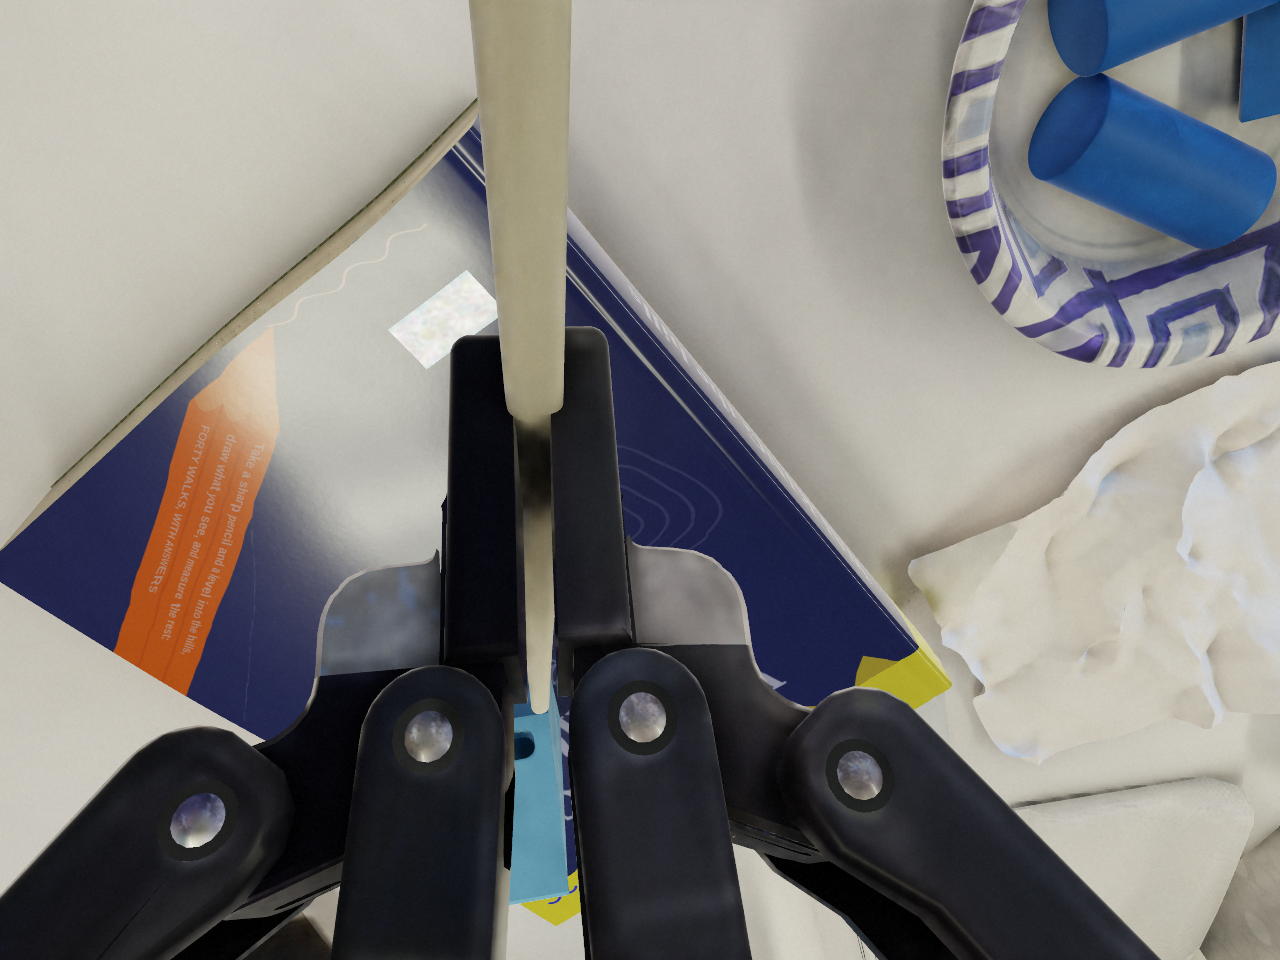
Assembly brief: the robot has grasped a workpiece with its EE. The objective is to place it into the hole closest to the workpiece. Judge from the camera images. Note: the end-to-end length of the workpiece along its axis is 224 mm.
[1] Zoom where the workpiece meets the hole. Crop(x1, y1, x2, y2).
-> crop(460, 660, 580, 780)
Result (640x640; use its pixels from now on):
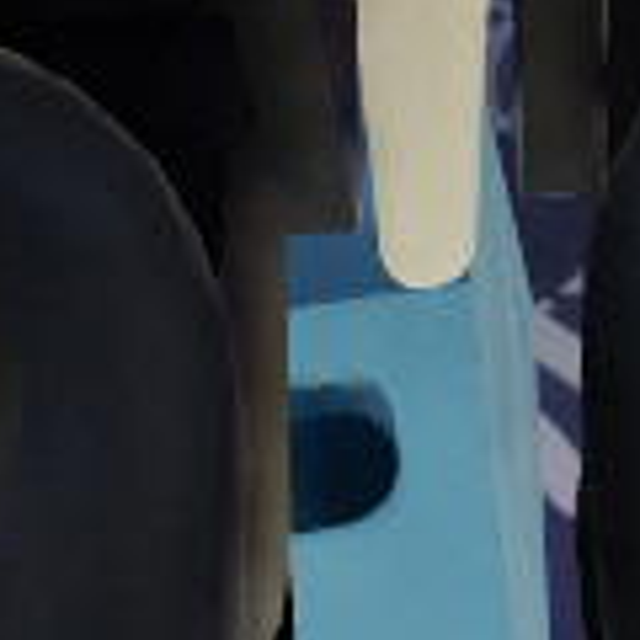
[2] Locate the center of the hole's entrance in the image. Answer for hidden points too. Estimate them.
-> (313, 451)
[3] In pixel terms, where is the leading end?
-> (427, 255)
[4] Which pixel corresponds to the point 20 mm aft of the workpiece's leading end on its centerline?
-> (424, 147)
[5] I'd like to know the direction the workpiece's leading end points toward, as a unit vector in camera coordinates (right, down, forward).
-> [-0.09, 0.46, 0.88]
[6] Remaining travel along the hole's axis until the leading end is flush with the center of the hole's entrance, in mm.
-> Hard to tell from nearly end-on: about 9 to 36 mm. A look from the side would settle it.
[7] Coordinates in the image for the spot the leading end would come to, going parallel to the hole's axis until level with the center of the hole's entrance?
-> (433, 355)
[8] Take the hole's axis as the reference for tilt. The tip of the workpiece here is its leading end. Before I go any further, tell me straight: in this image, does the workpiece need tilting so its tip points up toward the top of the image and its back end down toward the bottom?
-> Yes
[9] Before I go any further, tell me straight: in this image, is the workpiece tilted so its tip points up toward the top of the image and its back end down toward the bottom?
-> No
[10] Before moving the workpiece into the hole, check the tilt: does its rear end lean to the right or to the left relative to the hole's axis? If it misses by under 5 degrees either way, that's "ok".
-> ok
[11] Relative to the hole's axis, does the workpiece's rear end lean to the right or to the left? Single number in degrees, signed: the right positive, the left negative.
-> 0
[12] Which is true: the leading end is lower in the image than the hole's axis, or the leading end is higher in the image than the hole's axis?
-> Higher
